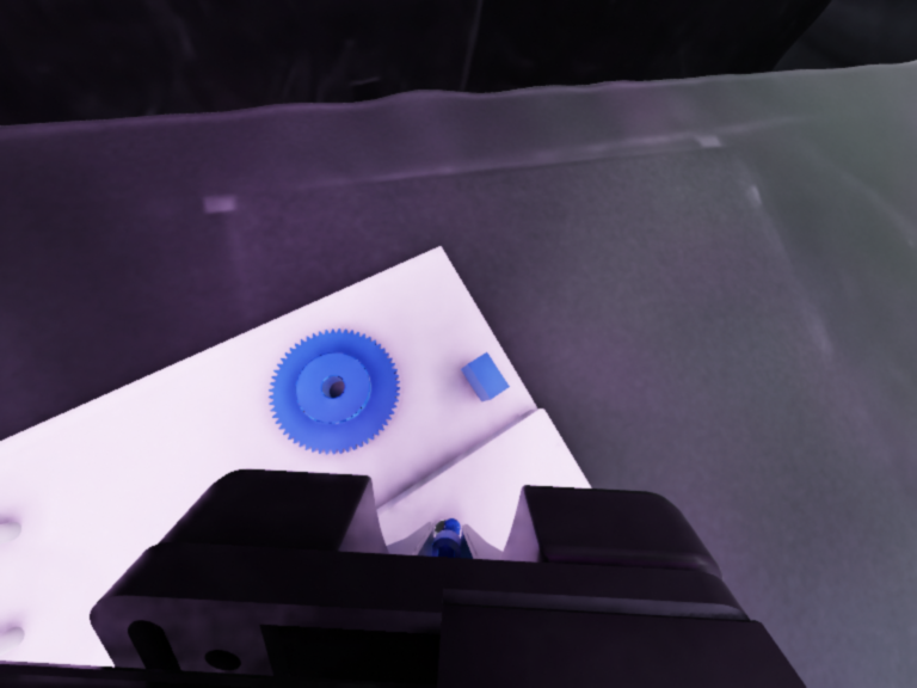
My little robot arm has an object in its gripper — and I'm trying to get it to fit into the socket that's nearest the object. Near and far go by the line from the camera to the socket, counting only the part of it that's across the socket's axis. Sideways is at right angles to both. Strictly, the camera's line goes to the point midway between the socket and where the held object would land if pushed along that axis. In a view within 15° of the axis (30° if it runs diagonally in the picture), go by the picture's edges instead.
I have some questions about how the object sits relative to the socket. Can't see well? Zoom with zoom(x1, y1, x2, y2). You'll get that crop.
zoom(390, 480, 510, 600)
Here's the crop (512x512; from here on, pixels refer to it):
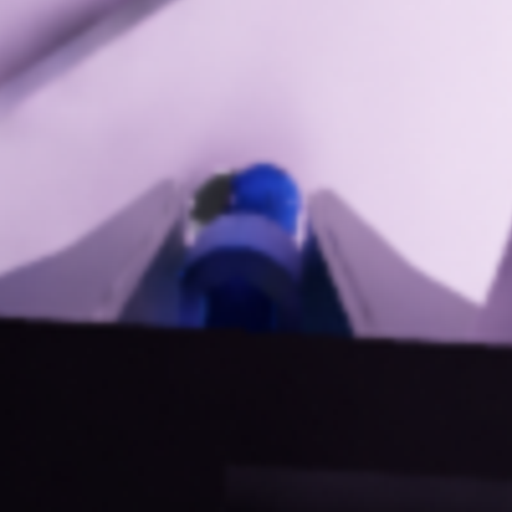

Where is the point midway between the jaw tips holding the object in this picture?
(240, 222)

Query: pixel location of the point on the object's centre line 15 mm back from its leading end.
(249, 260)

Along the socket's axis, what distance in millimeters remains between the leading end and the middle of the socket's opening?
3 mm

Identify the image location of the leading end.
(263, 201)

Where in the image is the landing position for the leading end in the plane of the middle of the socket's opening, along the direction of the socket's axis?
(259, 194)

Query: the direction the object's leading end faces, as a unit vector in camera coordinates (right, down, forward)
[0.08, 0.14, 0.99]

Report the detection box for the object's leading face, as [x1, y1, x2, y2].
[226, 161, 301, 242]

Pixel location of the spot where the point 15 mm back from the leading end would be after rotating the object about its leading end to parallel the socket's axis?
(289, 244)

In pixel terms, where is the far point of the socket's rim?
(251, 254)

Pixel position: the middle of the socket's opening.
(230, 216)

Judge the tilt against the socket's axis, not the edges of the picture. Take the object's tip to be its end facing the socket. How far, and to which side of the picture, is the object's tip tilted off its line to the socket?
15.9° to the right

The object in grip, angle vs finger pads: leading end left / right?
right

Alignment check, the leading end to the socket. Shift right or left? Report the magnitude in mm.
4 mm left
